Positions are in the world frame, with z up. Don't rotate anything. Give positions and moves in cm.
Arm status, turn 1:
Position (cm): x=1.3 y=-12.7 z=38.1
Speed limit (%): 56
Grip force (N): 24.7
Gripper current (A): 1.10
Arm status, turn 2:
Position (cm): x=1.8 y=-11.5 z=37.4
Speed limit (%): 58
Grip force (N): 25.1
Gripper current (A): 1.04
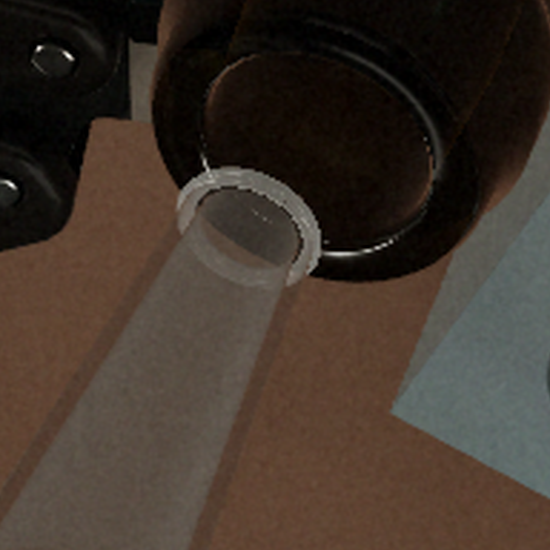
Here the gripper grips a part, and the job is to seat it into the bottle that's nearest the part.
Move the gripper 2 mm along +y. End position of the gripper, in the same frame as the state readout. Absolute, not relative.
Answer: x=1.8 y=-11.3 z=37.4
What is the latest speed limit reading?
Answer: 58%
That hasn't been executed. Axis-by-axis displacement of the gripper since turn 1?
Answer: x=0.5 y=1.2 z=-0.7
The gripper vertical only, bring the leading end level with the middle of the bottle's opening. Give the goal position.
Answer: x=1.8 y=-11.5 z=36.8
